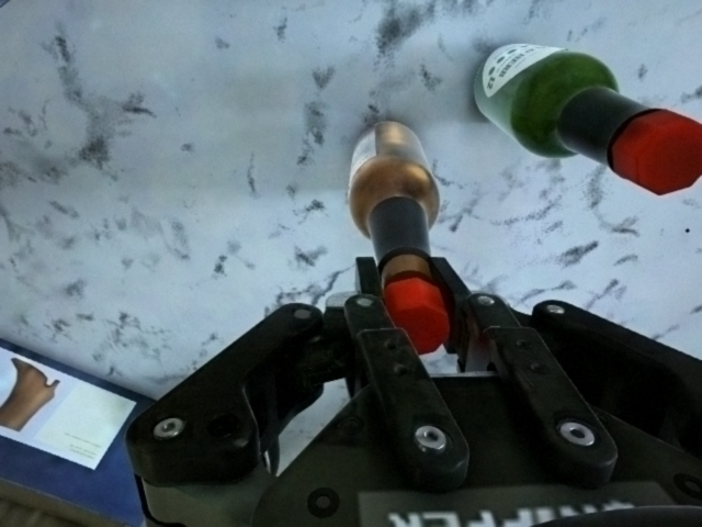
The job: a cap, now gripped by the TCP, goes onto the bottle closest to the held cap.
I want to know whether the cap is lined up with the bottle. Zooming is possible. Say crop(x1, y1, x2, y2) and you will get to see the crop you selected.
crop(350, 230, 480, 360)
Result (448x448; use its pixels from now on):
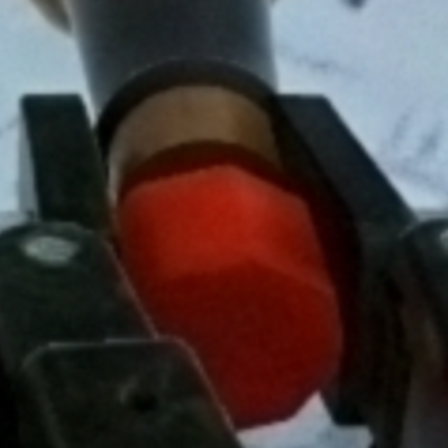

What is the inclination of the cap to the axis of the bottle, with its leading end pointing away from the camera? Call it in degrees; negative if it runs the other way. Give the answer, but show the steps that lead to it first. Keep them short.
Leading end at (200, 260)
10 mm back along its center line: (219, 324)
If it were straight, that would be at (209, 321)
The difference has a component of 4.6 px further from the camera
At about 8.03 px/mm, that's 4.6 / 8.03 = 0.6 mm
Its back end leans asin(0.6 / 10) = 3° that way, so its leading end points nearer to the camera
=> -3

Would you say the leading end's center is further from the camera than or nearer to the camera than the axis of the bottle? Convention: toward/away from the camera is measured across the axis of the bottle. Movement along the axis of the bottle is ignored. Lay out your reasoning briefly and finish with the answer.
Leading end at (200, 260), bottle at (204, 216)
Gap along the axis ≈ 10.9 mm
Pushed straight on, it lands at (193, 202)
Its miss has a component of 15.4 px nearer to the camera
Scale that way ≈ 7.45 px/mm
Offset = 15.4 / 7.45 = 2.1 mm
=> nearer

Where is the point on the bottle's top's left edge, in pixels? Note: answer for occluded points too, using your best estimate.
(113, 228)

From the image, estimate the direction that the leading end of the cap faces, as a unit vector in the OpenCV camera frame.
[-0.07, -0.54, 0.84]

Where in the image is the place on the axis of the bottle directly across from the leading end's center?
(212, 275)

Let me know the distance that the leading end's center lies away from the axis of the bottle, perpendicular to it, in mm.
2.3 mm
